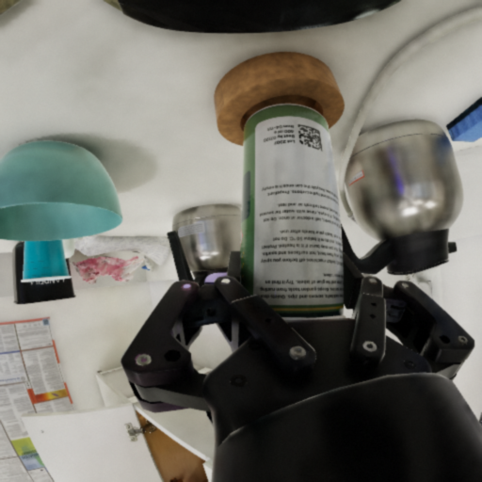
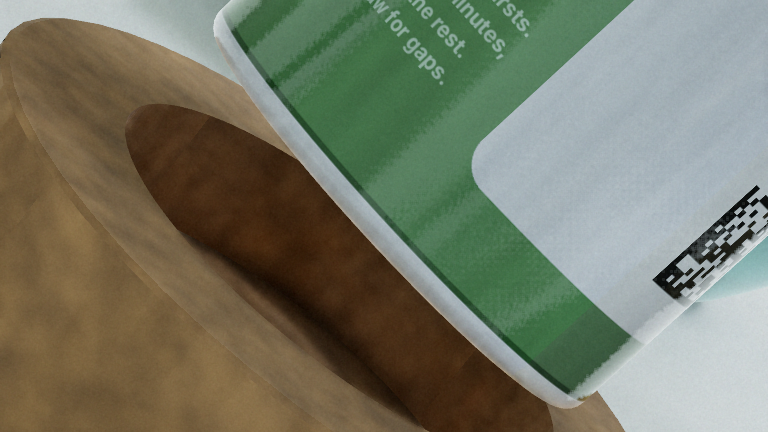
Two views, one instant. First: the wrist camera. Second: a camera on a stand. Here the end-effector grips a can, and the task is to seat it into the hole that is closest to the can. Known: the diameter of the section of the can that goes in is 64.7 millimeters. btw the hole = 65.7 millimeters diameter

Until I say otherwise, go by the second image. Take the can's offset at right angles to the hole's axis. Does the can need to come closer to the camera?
No.
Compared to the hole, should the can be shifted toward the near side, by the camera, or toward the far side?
Toward the far side, 1 mm.
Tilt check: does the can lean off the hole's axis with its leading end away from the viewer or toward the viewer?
Toward
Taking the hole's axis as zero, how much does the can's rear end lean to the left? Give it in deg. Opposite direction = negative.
-8
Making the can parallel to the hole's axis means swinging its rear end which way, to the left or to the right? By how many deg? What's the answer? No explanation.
Left, 8 degrees
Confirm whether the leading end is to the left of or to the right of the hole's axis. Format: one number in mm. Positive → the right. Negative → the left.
0
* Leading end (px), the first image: [286, 130]
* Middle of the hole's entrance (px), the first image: [282, 120]
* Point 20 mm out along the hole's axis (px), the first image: [287, 142]
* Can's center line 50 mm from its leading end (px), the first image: [289, 188]
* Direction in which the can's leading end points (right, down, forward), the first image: [0.03, -0.98, 0.21]
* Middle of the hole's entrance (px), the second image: [343, 277]
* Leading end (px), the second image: [386, 220]
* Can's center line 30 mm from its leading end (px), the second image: [568, 52]
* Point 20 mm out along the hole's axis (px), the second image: [442, 153]
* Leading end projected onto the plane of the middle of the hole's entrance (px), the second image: [340, 277]
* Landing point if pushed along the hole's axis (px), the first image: [283, 120]
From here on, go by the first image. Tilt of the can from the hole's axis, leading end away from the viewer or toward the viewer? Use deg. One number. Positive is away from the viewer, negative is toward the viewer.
10
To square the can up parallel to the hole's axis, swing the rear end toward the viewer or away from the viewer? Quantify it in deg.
Away, 10 degrees
